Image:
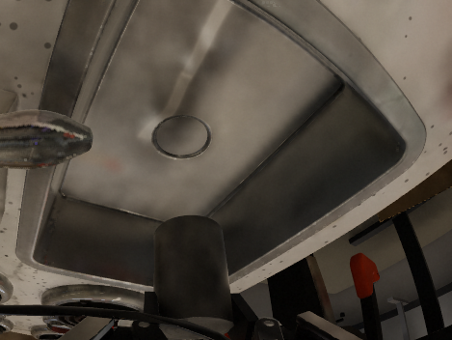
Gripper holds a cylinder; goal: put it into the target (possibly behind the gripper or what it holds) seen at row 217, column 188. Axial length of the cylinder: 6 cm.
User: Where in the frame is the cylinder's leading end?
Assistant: (188, 236)

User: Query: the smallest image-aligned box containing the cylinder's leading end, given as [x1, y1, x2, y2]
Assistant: [153, 214, 222, 254]

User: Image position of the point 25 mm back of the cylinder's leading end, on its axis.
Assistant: (190, 271)

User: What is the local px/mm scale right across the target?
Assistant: 1.7

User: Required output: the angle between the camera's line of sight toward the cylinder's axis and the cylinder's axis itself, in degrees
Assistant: 56.1

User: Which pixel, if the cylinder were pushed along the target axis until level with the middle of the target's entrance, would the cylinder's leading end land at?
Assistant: (188, 233)

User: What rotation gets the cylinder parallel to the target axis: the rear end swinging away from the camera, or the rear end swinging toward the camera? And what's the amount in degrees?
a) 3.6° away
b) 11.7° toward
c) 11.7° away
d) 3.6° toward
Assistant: a

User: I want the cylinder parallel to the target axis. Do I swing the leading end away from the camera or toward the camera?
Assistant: toward

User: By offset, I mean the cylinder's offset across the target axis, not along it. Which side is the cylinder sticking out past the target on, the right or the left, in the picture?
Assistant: left

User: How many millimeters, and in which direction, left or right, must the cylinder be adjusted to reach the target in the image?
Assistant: 1 mm, right

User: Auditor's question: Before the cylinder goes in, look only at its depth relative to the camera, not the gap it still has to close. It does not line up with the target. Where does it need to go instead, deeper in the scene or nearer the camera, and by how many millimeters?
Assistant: Nearer the camera, 19 mm

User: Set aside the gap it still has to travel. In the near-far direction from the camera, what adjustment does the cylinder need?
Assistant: Move it nearer the camera.
